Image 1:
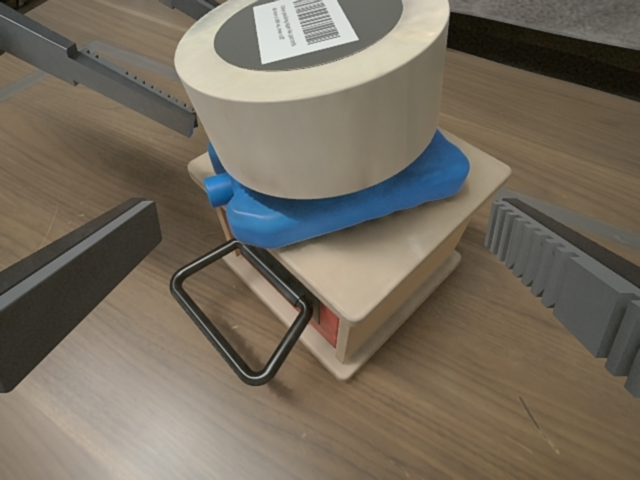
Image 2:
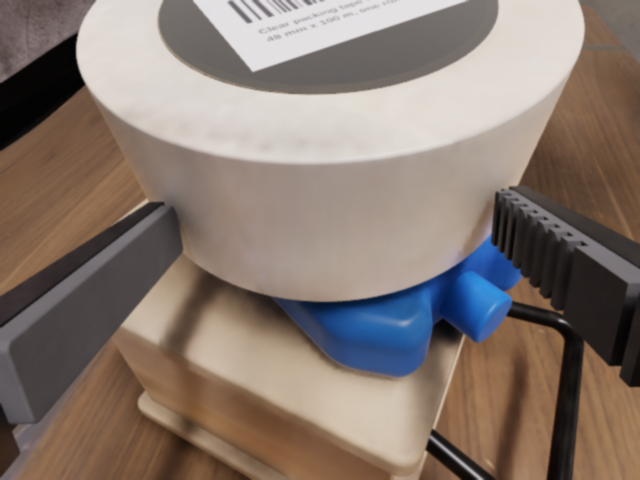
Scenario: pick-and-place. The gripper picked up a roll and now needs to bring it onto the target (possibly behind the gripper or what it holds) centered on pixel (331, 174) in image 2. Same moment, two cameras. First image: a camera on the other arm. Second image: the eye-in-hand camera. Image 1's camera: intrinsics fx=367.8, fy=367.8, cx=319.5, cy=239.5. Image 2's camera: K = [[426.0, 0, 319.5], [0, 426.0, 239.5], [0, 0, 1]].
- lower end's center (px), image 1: [323, 117]
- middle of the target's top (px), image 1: [333, 143]
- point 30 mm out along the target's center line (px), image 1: [335, 95]
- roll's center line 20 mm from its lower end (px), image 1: [316, 82]
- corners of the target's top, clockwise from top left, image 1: [206, 126], [403, 82], [471, 160], [236, 226]
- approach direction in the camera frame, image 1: [0.00, 0.57, 0.82]
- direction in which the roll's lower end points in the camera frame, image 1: [0.16, 0.60, 0.78]
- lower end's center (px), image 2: [330, 147]
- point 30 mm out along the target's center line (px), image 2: [329, 97]
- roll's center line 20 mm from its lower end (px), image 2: [328, 96]
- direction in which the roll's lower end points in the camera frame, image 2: [0.04, 0.60, 0.80]
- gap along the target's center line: 0.0151 m
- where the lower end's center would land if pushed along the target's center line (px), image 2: [331, 184]
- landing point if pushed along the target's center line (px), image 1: [323, 140]
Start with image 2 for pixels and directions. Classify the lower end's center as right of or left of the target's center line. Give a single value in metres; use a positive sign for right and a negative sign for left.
-0.0002
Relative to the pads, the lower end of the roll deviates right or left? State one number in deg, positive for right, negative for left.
-0.9
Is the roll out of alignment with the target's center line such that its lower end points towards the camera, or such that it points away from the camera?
away
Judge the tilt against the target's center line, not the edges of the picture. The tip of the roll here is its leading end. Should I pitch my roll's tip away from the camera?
No.
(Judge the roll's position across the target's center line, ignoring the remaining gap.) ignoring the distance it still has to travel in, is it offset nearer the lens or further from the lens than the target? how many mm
nearer the lens, 6.3 mm
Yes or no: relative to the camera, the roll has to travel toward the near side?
No
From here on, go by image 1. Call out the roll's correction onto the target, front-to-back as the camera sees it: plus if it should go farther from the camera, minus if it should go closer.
-2.0 mm
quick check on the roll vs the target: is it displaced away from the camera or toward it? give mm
away from the camera, 2.0 mm
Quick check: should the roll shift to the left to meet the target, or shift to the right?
It should shift to the right.
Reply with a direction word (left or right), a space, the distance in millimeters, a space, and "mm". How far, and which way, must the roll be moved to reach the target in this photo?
right 6.0 mm
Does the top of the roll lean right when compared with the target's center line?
no
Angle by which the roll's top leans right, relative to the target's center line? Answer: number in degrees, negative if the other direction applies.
-9.7
